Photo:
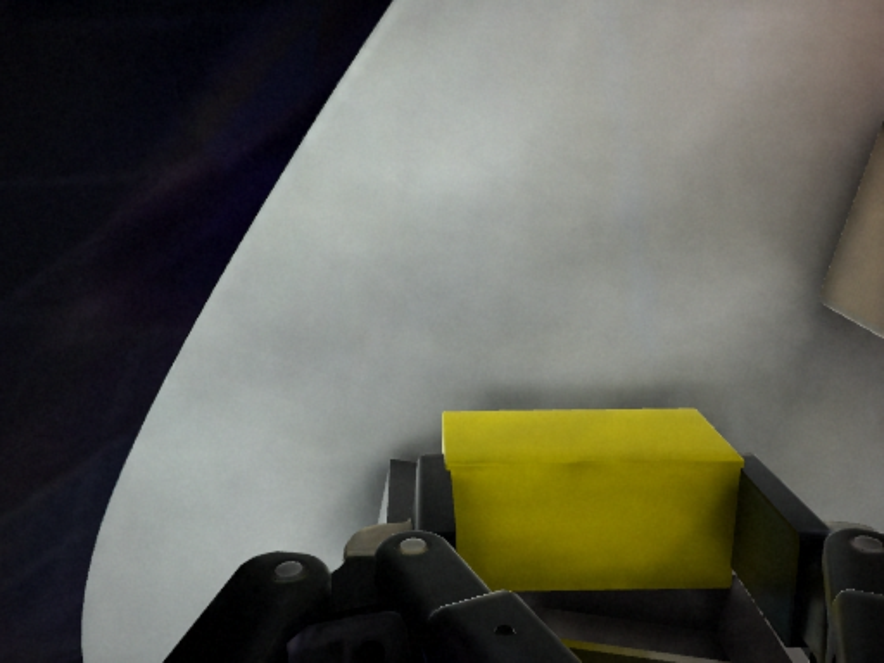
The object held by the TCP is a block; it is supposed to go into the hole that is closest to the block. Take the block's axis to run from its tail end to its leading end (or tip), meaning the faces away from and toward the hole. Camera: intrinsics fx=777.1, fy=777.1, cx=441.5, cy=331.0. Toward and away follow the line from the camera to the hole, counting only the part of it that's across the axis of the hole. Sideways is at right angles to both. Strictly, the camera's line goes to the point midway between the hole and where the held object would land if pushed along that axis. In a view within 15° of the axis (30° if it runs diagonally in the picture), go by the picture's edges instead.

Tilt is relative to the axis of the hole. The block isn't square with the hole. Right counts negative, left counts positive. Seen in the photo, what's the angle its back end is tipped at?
11°

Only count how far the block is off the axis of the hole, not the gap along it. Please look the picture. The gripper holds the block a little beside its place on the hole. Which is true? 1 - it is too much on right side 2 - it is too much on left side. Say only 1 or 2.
2

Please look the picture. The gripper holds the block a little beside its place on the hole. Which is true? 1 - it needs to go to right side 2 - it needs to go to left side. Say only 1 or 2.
1

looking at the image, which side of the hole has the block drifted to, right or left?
left
